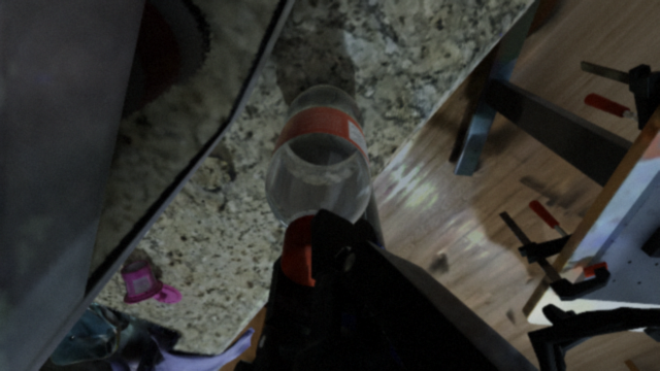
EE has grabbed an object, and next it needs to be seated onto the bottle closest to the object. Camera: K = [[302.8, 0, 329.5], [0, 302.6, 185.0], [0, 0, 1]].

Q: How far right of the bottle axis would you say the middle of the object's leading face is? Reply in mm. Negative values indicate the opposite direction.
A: 0.2

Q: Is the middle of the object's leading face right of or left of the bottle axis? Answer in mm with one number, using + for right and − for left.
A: 0.2

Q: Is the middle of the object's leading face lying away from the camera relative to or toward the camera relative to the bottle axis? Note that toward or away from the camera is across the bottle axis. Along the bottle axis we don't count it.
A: toward

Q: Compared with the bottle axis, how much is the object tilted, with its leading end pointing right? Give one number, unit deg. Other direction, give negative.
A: -2
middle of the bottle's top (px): [313, 237]
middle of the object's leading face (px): [314, 237]
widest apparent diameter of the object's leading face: 59 px
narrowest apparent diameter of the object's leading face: 43 px
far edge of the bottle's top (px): [311, 260]
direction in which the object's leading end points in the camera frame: [-0.01, -0.55, 0.84]
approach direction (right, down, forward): [0.02, -0.53, 0.85]
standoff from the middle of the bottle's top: 2.2 mm
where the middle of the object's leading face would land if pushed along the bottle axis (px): [314, 234]
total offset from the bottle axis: 2.1 mm
